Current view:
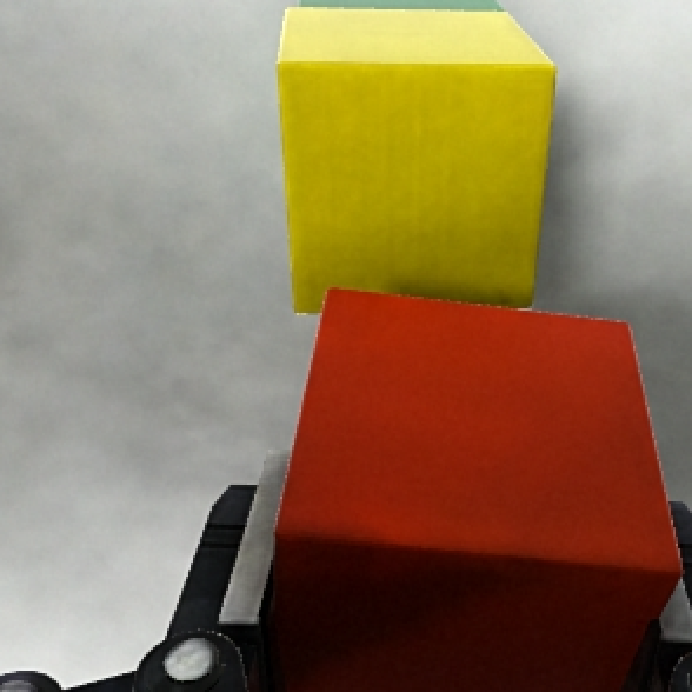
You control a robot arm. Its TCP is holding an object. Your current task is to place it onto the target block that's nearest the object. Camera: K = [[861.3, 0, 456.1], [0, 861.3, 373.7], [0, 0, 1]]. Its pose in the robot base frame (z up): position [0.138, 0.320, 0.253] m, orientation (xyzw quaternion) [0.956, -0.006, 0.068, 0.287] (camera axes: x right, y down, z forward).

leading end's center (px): (460, 411)
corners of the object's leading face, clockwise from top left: (326, 283), (631, 319), (565, 512), (317, 487)
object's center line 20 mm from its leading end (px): (458, 497)
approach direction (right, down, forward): [-0.13, -0.55, 0.83]
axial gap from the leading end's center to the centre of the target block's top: 30.0 mm
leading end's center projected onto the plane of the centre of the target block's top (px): (440, 327)
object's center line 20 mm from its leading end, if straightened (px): (477, 484)
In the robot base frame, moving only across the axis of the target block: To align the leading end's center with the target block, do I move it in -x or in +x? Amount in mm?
4.7 mm -x
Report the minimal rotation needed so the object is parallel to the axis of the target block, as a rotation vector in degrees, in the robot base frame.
[-8, 8, 0]
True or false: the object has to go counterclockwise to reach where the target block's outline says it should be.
True.
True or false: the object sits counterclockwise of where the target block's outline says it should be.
False.
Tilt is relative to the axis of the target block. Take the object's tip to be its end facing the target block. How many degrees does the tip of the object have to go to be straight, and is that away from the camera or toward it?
6.4°, away from the camera
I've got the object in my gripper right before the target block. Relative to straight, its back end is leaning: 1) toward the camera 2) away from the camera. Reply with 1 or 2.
2
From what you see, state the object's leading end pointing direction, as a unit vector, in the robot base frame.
[0.14, 0.15, -0.98]
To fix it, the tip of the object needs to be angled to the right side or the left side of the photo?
It needs to be angled to the left side.
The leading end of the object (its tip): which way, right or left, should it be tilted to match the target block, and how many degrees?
Left, 9.9°
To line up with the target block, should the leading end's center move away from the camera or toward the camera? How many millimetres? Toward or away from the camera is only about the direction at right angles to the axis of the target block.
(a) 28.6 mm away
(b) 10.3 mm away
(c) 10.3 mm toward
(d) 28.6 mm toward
d
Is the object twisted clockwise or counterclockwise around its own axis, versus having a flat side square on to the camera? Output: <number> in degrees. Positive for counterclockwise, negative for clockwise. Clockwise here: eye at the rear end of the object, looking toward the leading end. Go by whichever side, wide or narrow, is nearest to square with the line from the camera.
-7.1
